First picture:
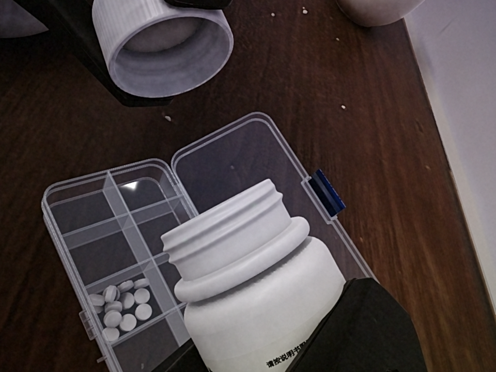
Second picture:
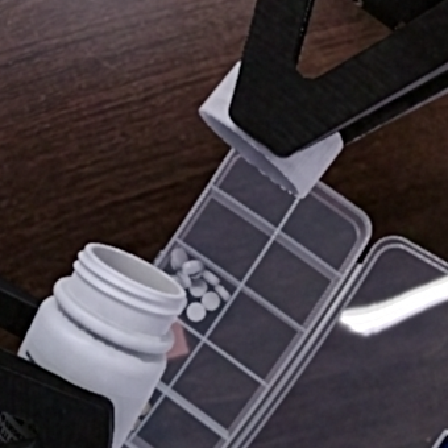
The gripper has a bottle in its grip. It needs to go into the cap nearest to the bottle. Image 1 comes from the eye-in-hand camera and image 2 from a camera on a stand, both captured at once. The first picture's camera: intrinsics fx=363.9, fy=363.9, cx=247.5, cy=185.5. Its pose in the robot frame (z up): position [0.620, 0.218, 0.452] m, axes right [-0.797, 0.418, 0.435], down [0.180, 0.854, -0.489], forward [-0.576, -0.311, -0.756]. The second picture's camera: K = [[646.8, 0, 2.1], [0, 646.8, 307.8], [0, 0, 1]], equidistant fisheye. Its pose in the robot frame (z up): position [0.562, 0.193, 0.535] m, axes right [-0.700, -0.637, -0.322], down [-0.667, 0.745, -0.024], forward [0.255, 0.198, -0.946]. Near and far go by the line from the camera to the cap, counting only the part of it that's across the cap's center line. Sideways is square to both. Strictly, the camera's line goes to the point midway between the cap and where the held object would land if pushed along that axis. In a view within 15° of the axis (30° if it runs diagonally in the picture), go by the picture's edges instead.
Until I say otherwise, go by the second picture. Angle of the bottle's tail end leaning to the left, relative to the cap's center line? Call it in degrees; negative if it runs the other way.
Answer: -13
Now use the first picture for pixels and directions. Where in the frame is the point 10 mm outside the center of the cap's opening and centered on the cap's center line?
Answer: (188, 97)
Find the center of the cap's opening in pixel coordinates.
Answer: (174, 61)
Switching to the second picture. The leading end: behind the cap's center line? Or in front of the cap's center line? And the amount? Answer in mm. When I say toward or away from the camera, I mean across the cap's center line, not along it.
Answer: Behind, 0.5 mm
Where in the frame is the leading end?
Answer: (137, 269)
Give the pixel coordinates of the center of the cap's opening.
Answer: (250, 154)
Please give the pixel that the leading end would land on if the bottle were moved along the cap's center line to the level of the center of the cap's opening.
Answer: (239, 145)
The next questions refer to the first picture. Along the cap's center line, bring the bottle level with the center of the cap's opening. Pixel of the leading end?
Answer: (161, 61)
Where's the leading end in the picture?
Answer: (216, 206)
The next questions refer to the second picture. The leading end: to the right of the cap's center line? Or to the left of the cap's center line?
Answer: Left
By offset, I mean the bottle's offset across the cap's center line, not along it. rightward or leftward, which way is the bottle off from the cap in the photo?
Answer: leftward
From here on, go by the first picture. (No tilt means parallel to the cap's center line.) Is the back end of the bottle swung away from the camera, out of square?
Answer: Yes
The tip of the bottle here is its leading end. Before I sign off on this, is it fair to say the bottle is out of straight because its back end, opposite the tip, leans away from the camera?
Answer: Yes
